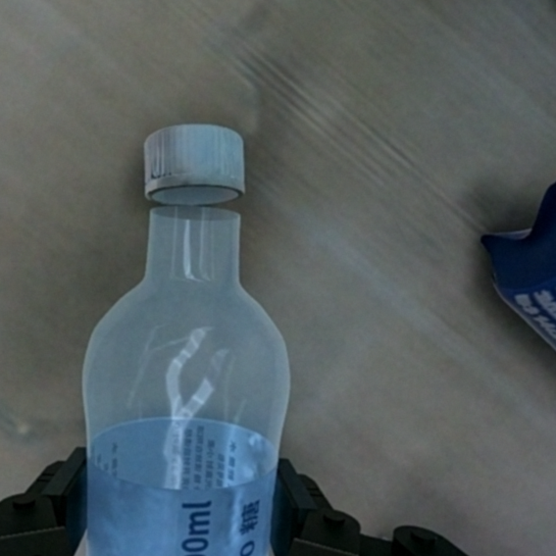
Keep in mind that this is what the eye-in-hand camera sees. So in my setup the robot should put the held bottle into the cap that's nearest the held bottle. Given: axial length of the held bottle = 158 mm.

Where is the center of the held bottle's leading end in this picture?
(195, 213)
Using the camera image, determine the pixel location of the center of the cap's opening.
(195, 196)
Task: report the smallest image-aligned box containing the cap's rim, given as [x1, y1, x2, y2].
[152, 186, 238, 204]
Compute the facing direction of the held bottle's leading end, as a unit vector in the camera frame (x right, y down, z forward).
[0.05, -0.99, -0.11]
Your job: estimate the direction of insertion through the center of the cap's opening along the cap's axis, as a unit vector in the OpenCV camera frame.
[-0.03, -0.99, -0.10]
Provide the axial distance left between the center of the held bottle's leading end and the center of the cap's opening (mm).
8.0
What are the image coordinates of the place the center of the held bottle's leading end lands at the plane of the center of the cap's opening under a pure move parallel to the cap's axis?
(194, 184)
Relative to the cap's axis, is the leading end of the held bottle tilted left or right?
Right
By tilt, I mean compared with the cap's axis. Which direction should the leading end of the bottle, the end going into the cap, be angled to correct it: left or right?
left
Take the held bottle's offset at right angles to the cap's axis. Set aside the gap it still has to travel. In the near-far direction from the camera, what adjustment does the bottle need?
Move it farther from the camera.
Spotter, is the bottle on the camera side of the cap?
Yes
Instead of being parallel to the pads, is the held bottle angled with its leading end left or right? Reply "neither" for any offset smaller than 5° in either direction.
neither
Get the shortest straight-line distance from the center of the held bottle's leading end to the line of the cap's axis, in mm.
15.5
